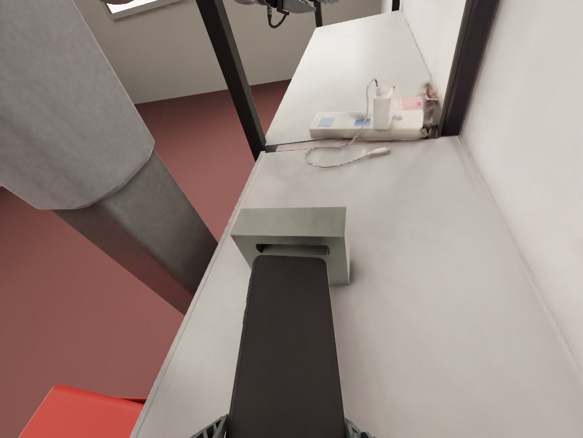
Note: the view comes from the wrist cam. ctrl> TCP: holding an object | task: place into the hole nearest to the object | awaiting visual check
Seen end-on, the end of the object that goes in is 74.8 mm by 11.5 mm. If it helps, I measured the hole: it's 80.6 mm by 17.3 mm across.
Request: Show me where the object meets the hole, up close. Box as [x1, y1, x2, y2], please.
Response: [100, 168, 370, 438]
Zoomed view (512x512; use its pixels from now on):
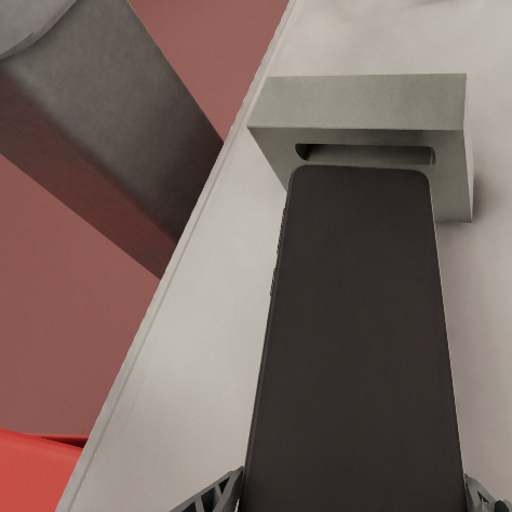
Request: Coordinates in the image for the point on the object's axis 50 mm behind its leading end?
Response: (358, 254)
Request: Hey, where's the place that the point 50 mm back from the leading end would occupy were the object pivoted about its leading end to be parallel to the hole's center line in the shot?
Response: (340, 259)
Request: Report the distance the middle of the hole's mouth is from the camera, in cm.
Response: 27.0 cm
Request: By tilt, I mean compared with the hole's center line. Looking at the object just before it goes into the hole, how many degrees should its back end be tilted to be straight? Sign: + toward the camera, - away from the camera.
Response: -8°
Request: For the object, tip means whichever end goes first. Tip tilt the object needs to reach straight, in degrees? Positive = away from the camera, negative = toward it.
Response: -8°
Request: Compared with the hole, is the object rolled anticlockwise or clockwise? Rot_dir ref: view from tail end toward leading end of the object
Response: clockwise
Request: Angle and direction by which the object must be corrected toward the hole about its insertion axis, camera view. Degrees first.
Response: 15° counterclockwise
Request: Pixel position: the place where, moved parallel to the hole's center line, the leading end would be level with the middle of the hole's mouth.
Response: (363, 154)
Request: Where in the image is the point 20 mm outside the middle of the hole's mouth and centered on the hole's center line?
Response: (356, 184)
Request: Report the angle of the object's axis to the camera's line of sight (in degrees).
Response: 51°
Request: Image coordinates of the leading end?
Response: (359, 170)
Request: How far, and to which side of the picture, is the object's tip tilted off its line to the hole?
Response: 9° to the left
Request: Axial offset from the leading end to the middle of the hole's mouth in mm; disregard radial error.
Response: 11.0 mm
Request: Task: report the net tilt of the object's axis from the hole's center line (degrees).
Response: 12°
